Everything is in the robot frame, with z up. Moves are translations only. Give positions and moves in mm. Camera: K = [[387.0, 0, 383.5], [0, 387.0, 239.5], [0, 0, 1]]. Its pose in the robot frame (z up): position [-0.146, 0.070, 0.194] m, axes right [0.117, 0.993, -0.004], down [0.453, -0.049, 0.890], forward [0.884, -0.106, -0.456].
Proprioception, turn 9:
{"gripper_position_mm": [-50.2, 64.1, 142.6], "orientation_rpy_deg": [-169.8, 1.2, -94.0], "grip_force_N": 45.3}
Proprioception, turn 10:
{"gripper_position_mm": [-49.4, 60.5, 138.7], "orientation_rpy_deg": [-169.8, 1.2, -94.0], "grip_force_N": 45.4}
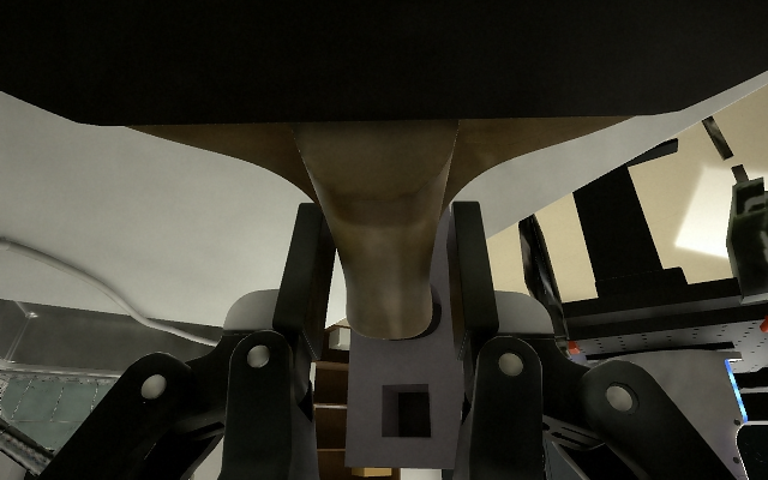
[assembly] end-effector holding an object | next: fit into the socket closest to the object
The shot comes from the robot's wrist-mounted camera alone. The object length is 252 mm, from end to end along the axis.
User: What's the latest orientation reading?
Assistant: [-169.8, 1.2, -94.0]
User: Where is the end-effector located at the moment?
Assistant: [-49.4, 60.5, 138.7]
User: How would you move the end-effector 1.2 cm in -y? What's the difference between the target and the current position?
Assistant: [0.0, -12.0, 0.0]
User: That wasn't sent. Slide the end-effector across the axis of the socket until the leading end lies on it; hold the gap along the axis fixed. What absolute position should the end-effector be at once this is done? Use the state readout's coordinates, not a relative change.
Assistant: [-49.4, 60.2, 130.6]
